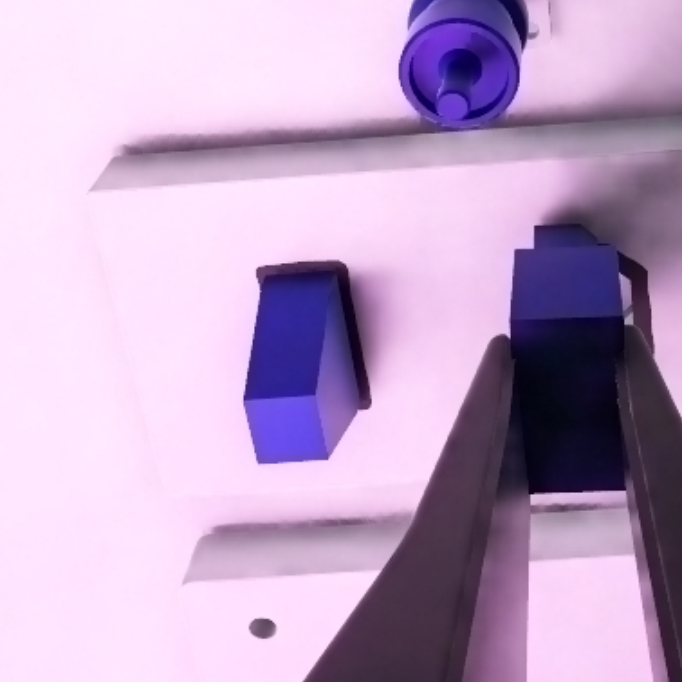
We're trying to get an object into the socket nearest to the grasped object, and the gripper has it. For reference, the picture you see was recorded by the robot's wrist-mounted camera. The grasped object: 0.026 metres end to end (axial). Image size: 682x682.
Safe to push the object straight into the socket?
Not yet. Swing the object's back end 7° to the far side, pivoting on its leading end. Shift the object 4 mm right and 7 mm to the far side. Then guide it straight in.

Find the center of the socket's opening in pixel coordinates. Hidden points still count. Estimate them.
[596, 319]

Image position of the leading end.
[567, 283]

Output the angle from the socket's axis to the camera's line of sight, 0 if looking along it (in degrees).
37

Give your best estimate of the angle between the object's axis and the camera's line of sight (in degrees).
29

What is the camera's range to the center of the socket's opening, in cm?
16.2 cm

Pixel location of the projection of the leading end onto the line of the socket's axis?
[596, 329]

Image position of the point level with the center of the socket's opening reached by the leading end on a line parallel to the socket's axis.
[567, 273]
